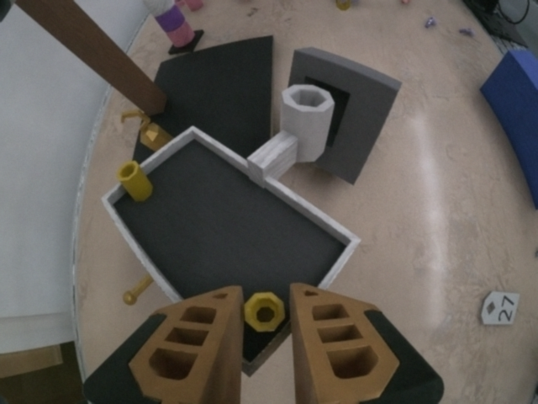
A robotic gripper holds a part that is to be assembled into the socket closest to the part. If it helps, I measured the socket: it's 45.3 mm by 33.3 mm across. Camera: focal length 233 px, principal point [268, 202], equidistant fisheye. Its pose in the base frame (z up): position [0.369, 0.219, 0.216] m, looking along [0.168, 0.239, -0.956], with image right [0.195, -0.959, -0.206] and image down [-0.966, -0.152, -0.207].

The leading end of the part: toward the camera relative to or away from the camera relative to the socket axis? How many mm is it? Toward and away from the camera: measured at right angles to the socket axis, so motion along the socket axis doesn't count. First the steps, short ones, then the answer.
Leading end at [316, 114], socket at [319, 112]
Gap along the axis ≈ 5.2 mm
Pushed straight in, it lands at [319, 111]
Its miss has a component of 0.6 px toward the camera
Scale that way ≈ 1.19 px/mm
Offset = 0.6 / 1.19 = 0.5 mm
So: Toward, 0.5 mm
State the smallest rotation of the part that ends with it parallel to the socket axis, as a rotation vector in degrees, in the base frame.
[7, 8, 5]
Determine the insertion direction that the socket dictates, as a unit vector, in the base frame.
[0.78, -0.31, -0.54]
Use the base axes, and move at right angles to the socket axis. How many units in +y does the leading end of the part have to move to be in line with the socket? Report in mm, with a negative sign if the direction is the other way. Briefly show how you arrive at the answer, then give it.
Move down in the image ≈ 0.4 mm, along [-0.58, -0.68, -0.45]
Move away from the camera ≈ 0.5 mm, along [-0.23, 0.66, -0.71]
y: 0.4 × -0.68 + 0.5 × 0.66 = 0.1 mm
So: 0.1
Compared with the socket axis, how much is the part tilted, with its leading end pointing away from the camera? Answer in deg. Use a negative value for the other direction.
-12
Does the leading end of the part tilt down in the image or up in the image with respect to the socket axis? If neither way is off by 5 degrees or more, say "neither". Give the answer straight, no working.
neither
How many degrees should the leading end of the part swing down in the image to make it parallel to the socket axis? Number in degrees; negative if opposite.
1
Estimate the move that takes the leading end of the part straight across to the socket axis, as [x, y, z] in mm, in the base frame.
[-0.4, 0.1, -0.6]
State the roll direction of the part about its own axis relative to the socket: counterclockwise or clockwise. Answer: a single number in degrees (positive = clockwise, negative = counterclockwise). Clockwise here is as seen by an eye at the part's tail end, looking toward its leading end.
-1
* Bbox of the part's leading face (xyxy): [304, 83, 331, 141]
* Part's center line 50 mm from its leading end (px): [269, 152]
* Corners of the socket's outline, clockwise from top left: [305, 75], [350, 93], [331, 147], [293, 129]
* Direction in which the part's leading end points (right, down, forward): [0.65, -0.64, 0.40]
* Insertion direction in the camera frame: [0.56, -0.59, 0.58]
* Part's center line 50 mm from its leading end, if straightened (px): [277, 144]
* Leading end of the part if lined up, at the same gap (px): [316, 114]
